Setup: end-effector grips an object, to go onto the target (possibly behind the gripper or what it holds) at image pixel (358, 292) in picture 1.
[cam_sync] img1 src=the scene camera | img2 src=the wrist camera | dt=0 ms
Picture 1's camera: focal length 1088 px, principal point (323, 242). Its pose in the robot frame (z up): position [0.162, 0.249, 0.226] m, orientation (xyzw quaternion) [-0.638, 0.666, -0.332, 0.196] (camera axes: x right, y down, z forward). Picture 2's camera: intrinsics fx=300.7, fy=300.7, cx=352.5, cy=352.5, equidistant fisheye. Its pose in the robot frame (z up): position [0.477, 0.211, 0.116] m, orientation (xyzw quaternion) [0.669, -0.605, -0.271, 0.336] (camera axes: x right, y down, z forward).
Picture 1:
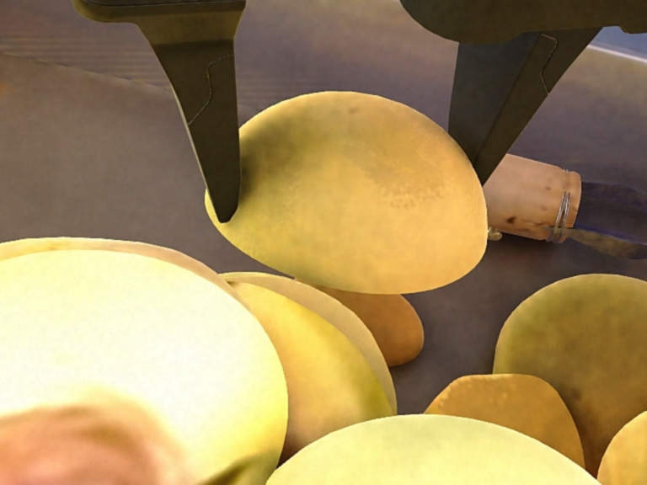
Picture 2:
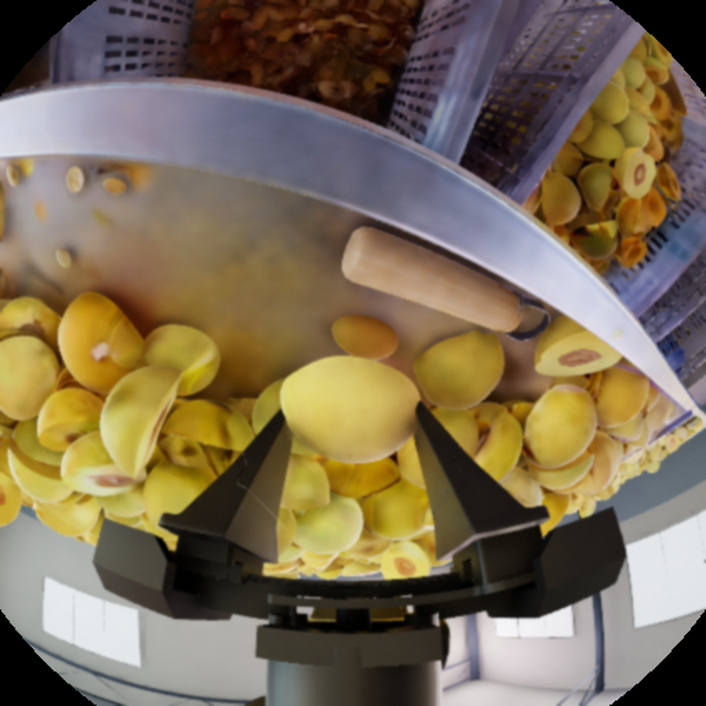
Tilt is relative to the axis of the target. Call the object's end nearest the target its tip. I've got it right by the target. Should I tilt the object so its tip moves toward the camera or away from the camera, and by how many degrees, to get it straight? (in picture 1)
Tip away from the camera, 7°
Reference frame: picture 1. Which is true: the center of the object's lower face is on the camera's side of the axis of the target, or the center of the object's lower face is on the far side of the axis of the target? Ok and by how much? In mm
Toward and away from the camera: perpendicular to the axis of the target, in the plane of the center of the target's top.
Camera's side, 5 mm
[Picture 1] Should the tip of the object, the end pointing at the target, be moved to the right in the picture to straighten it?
No
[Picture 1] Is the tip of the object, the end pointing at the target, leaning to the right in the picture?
Yes
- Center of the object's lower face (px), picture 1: (345, 214)
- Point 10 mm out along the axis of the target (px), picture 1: (365, 267)
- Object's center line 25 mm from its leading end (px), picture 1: (360, 128)
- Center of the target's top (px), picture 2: (366, 352)
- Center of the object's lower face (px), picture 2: (352, 403)
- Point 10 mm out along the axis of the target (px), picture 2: (368, 367)
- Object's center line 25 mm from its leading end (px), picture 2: (353, 448)
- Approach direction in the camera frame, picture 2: [-0.04, -0.78, 0.63]
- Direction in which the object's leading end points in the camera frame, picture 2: [-0.03, -0.69, 0.73]
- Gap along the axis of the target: 31 mm
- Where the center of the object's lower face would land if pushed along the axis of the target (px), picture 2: (349, 354)
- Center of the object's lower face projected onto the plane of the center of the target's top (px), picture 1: (325, 296)
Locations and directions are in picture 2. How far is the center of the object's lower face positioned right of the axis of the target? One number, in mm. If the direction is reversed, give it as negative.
-9
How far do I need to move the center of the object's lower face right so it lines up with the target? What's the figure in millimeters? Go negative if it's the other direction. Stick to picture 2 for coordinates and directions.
+9
